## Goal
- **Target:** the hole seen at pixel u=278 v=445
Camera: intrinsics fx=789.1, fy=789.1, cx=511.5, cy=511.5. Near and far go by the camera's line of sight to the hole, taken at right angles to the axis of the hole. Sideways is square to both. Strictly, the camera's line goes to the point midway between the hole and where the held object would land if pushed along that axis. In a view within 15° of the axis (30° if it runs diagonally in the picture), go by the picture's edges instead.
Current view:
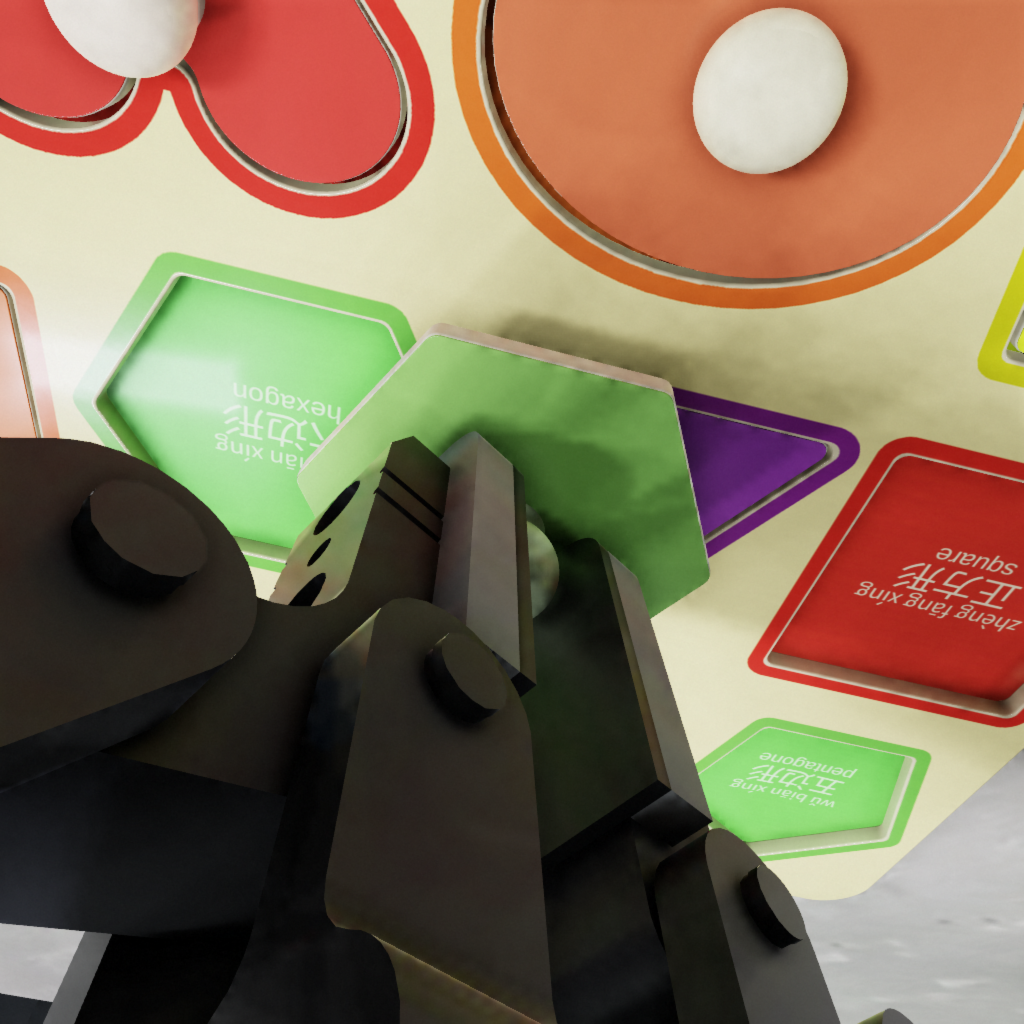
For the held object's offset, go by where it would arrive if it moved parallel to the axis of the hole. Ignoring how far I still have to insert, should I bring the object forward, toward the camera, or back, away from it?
I should bring it back.
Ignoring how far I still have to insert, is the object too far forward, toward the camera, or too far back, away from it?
It's too far forward.
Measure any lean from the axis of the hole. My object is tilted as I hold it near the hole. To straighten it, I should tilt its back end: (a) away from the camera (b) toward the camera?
a
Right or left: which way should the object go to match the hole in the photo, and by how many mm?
Left, 30.7 mm
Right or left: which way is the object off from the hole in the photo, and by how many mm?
Right, 30.7 mm
